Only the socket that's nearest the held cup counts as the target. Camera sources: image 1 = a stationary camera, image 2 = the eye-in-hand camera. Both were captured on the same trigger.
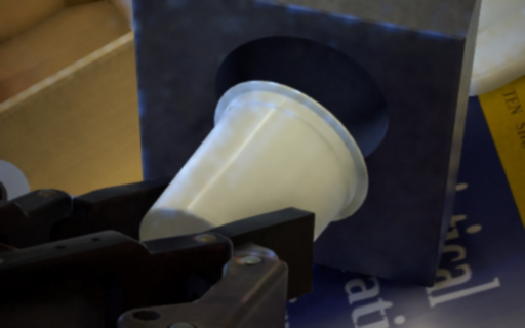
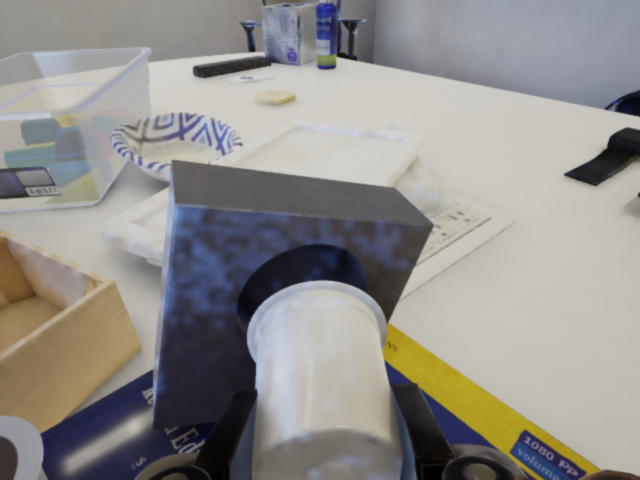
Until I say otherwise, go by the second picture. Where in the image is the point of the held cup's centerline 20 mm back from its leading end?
(321, 386)

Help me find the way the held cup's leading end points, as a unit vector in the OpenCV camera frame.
[-0.06, -0.51, 0.86]

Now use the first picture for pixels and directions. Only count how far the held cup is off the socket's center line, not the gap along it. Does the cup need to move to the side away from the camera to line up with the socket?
No

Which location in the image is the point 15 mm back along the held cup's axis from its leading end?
(262, 187)

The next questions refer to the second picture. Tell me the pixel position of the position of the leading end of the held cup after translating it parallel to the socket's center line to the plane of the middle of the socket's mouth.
(305, 308)

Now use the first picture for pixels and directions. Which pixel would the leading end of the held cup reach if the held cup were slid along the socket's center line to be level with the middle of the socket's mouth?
(304, 114)

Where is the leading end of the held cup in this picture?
(290, 152)

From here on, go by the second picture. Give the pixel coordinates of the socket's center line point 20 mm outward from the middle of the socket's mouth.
(322, 341)

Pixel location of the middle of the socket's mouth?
(304, 300)

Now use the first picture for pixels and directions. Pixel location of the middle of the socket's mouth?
(300, 104)

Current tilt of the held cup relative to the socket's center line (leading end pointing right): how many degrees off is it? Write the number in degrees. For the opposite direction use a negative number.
15

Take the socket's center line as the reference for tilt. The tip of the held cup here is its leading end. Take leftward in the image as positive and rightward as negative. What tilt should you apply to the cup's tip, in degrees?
15°

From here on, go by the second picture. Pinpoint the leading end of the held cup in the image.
(317, 337)

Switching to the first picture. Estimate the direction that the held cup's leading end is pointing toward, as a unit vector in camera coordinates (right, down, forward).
[0.51, -0.62, 0.59]

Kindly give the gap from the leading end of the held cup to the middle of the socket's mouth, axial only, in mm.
15
